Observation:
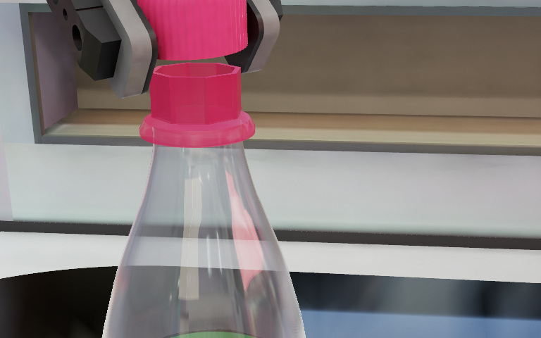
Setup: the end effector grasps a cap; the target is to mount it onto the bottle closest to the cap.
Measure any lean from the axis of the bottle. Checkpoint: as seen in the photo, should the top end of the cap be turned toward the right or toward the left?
right
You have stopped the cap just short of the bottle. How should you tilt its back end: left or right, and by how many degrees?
Right, 2°
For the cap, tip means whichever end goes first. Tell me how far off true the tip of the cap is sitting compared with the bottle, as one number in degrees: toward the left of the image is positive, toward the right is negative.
-2°
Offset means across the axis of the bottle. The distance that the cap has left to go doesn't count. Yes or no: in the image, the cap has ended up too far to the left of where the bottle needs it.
Yes
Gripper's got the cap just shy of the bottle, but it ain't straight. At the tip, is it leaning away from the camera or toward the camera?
Away
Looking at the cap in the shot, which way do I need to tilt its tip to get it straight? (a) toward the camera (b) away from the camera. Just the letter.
a
